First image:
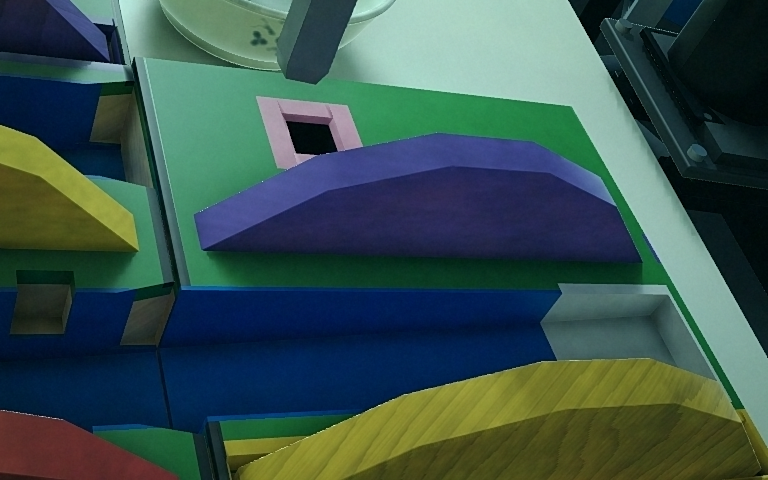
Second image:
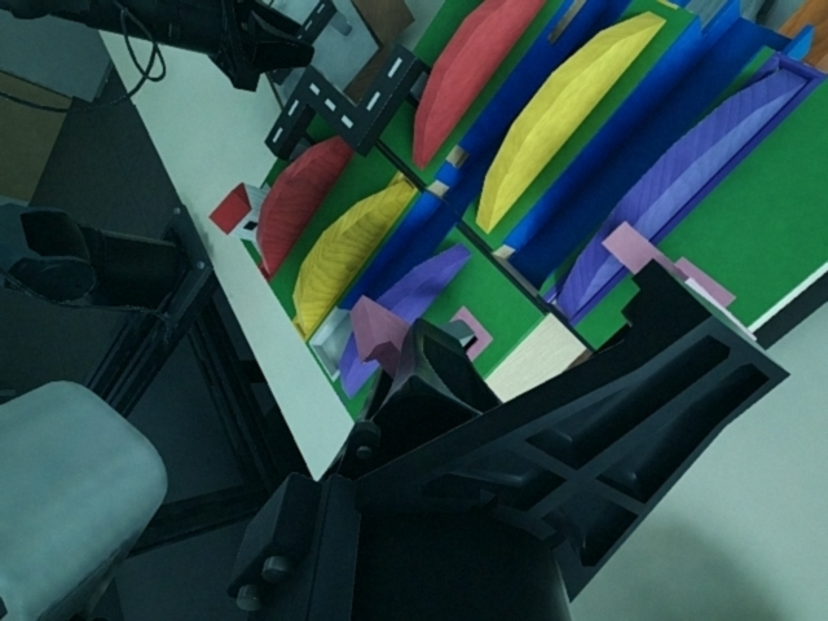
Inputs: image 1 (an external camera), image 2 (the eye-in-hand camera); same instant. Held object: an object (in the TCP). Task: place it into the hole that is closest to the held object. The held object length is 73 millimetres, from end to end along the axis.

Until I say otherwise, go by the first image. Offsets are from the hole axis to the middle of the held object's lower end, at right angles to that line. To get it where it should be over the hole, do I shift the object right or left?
right

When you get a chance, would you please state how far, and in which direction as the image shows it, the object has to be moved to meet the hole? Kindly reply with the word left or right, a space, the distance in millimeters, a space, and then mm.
right 9.1 mm

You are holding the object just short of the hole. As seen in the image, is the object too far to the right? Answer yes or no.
No

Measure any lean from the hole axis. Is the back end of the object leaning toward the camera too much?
No

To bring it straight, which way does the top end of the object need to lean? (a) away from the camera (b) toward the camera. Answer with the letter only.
b
